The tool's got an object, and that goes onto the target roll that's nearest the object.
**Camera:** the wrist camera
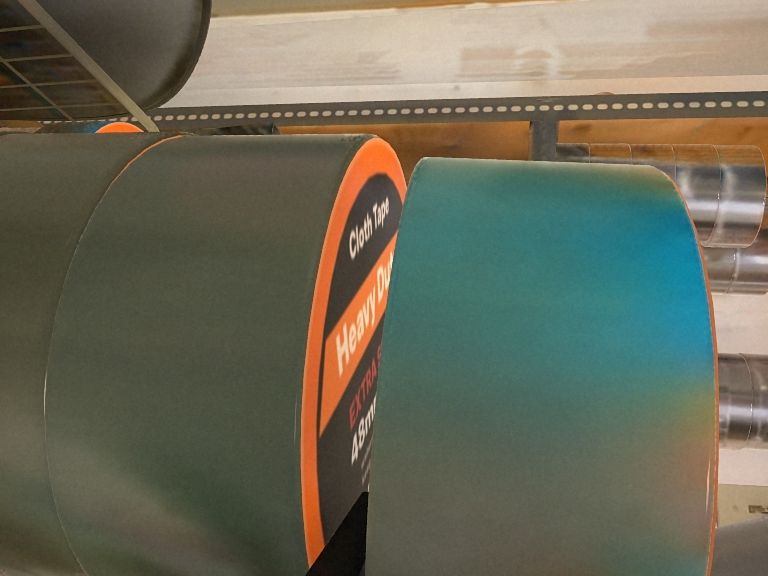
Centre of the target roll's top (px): (380, 376)
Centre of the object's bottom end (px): (407, 414)
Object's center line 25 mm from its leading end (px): (508, 423)
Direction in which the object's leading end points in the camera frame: [-0.99, -0.07, 0.13]
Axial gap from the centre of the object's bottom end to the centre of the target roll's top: 9.0 mm
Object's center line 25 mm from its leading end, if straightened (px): (508, 422)
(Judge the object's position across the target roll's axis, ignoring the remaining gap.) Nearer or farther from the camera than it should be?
nearer
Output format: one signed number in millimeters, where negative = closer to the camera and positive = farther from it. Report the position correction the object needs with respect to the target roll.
6.9
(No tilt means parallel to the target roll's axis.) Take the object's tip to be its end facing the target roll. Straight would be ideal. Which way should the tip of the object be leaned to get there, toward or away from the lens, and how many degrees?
Away from the lens, 4.9°
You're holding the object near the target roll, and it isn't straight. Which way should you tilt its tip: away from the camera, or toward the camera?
away
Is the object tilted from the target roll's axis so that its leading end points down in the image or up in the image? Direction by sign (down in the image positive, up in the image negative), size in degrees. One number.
-0.8
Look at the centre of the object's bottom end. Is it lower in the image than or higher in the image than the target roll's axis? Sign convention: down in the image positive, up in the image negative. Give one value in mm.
9.2
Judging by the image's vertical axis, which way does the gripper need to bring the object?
Up
